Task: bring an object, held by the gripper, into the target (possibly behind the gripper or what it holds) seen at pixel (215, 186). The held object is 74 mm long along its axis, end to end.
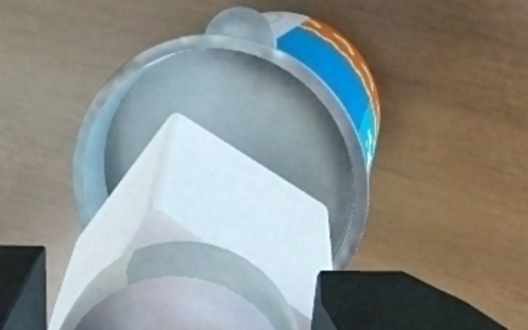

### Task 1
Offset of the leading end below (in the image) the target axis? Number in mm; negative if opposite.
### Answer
+1.3

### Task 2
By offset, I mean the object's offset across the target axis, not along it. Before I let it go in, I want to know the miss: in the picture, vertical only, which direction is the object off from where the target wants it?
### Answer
Down

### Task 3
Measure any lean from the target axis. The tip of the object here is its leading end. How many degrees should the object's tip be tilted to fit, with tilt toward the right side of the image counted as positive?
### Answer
12°

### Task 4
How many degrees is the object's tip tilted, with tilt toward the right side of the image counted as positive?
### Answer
-12°

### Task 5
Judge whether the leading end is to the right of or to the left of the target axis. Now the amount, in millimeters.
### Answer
3.9 mm right

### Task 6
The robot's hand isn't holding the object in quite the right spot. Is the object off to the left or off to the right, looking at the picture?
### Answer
It's off to the right.

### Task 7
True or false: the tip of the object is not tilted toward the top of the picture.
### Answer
True

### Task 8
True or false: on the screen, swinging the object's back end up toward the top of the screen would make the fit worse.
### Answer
True

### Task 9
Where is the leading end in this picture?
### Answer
[205, 227]

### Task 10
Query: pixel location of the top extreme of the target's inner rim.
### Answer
[214, 47]

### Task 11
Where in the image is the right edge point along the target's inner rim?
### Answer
[355, 193]

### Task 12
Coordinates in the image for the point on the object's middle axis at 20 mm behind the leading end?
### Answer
[198, 258]

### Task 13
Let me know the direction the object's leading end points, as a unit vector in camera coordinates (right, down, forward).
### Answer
[-0.02, -0.02, 1.00]

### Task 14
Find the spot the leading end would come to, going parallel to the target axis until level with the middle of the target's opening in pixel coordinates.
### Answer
[232, 192]

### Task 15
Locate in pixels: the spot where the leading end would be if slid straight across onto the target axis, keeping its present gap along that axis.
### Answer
[185, 220]
